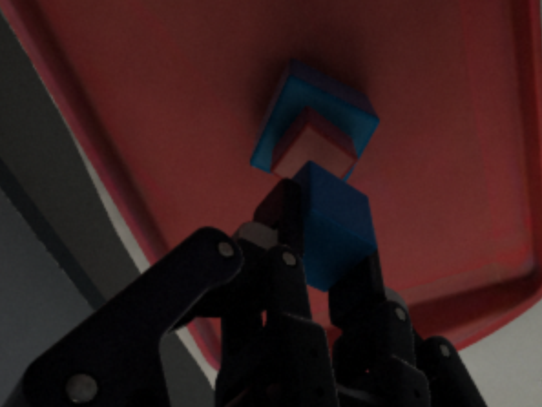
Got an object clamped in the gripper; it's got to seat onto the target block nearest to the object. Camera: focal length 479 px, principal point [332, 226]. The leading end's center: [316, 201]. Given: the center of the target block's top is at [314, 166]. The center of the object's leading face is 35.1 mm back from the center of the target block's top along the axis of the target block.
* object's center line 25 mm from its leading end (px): [318, 247]
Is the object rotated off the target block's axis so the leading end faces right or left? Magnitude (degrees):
right, 1 degree
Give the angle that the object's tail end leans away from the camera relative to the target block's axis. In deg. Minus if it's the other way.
13
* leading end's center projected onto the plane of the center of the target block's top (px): [313, 167]
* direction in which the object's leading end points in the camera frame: [-0.06, -0.67, 0.74]
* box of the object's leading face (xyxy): [262, 156, 369, 240]
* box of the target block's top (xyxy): [268, 121, 360, 206]
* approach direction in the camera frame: [-0.06, -0.49, 0.87]
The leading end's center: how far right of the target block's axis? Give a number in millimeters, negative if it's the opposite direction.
0
